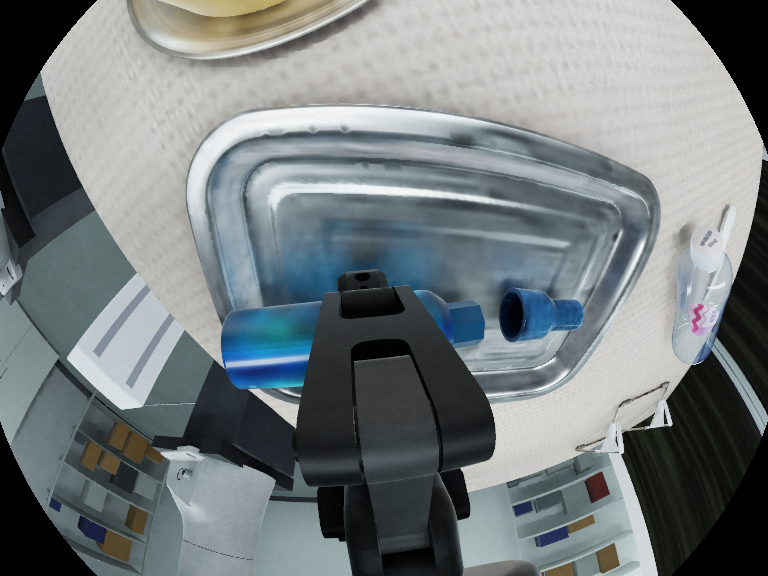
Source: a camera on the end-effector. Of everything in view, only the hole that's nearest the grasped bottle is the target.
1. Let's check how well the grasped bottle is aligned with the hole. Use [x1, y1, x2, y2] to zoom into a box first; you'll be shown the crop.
[430, 240, 550, 360]
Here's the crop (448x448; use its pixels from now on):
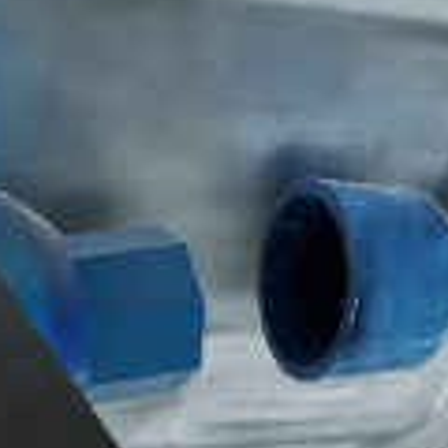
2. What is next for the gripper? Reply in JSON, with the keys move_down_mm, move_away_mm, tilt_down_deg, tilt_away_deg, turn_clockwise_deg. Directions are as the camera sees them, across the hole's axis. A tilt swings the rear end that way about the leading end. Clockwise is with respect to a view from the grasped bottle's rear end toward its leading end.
{"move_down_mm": -3.7, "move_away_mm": -4.3, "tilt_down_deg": -9, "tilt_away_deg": 3, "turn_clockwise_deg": 0}
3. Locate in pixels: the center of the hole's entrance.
(302, 280)
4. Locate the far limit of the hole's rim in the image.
(262, 281)
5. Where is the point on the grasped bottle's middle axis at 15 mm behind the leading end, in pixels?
(69, 322)
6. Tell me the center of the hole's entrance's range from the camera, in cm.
15.3 cm
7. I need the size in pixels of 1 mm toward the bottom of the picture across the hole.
7.1
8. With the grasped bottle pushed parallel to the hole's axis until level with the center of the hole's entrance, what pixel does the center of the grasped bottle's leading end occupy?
(287, 306)
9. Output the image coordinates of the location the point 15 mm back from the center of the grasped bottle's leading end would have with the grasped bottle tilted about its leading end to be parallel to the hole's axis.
(67, 306)
